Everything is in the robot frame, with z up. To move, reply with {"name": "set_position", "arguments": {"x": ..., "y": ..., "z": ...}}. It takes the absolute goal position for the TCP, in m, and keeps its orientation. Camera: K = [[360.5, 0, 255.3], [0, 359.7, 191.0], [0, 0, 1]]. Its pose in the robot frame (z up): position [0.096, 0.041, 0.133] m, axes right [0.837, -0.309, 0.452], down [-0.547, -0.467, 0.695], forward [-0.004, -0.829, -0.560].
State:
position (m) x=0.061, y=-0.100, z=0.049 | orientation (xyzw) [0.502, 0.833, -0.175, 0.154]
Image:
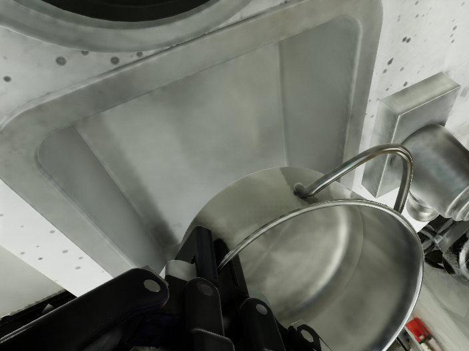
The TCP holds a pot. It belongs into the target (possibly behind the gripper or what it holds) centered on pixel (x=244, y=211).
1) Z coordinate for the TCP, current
0.049
